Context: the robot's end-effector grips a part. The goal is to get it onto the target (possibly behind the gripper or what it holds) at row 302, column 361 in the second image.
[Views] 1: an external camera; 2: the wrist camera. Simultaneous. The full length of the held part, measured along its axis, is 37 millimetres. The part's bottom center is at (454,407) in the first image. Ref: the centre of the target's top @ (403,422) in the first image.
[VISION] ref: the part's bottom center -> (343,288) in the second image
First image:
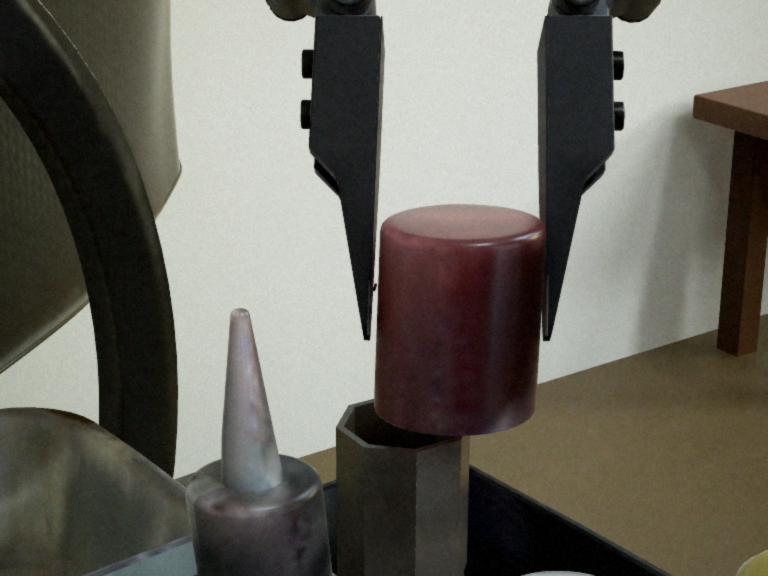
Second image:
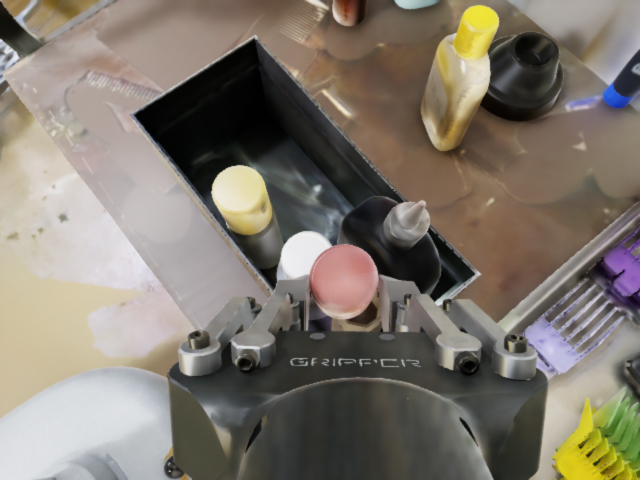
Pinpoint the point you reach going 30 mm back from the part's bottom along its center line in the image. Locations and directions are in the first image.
(457,255)

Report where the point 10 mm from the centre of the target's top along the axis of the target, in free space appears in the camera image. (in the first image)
(404,375)

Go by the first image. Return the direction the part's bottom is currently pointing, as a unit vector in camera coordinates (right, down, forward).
[-0.01, 0.96, 0.27]

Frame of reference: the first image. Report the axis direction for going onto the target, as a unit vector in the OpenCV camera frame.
[0.00, 0.93, 0.36]

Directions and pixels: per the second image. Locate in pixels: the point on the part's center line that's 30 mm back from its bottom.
(345,279)

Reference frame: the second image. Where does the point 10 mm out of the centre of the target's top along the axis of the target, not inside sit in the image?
(363,298)

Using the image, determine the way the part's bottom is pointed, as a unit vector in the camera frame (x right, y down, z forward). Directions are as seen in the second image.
[0.02, 0.23, 0.97]

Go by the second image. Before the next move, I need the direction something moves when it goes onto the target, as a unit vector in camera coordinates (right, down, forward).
[0.02, 0.32, 0.95]

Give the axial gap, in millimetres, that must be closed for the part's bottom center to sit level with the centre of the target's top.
6.0 mm

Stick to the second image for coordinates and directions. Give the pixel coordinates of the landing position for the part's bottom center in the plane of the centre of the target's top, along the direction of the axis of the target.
(342,291)

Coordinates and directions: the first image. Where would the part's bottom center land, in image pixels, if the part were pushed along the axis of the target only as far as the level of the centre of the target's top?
(454,436)

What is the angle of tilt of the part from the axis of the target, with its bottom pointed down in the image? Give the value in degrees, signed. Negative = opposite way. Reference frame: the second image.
-5

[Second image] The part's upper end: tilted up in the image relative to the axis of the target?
No

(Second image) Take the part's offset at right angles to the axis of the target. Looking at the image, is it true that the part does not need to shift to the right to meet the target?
No

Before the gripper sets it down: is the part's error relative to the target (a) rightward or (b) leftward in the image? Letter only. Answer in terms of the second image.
b

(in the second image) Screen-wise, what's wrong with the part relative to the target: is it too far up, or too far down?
It's too far up on the screen.

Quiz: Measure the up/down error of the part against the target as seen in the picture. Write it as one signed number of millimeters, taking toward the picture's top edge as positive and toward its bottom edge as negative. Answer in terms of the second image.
+5.9 mm

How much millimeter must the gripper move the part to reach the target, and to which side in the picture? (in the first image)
9.9 mm to the left

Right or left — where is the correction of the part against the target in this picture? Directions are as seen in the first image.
Left

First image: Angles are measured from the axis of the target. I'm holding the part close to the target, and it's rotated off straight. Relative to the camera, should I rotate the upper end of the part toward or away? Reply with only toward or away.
toward

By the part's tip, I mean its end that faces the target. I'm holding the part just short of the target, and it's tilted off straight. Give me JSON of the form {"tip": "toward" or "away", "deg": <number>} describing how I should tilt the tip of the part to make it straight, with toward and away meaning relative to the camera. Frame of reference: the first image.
{"tip": "away", "deg": 5}
